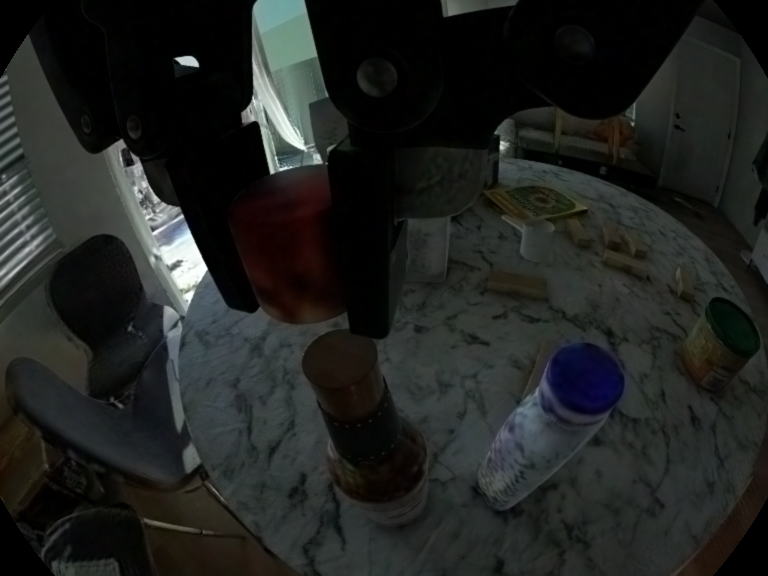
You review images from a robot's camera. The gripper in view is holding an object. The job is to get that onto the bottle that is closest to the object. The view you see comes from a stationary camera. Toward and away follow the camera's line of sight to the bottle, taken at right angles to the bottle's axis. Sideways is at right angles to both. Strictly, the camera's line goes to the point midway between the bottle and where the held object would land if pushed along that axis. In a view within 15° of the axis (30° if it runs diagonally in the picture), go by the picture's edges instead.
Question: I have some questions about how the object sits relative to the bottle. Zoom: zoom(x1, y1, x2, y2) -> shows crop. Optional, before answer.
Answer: zoom(150, 140, 440, 430)
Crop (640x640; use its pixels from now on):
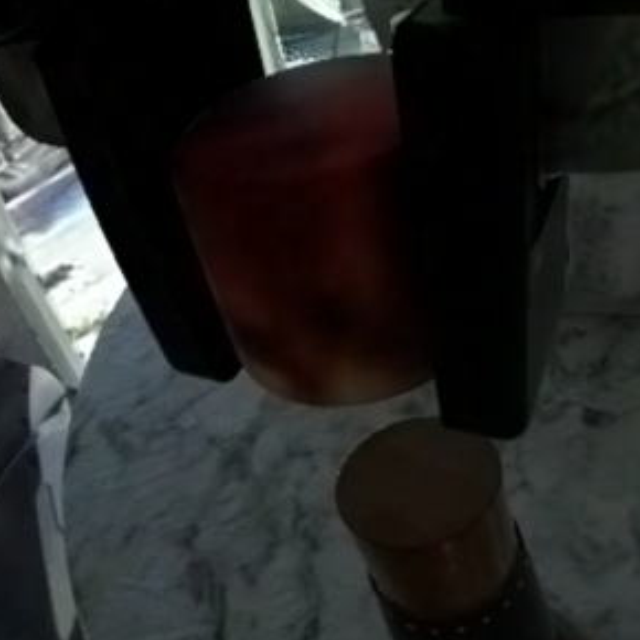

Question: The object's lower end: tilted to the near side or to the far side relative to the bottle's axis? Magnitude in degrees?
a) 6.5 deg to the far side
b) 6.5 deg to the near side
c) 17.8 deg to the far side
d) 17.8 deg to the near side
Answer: a

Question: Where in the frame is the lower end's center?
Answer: x=361, y=305

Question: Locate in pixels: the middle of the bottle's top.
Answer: x=416, y=476

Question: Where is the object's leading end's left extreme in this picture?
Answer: x=235, y=343

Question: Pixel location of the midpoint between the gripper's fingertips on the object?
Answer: x=371, y=345

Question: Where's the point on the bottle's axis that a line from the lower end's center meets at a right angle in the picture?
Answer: x=358, y=303

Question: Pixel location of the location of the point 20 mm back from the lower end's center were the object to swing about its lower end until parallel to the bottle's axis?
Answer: x=306, y=110

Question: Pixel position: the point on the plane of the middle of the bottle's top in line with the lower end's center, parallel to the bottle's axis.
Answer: x=418, y=478

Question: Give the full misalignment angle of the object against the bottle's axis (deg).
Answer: 6.7 deg
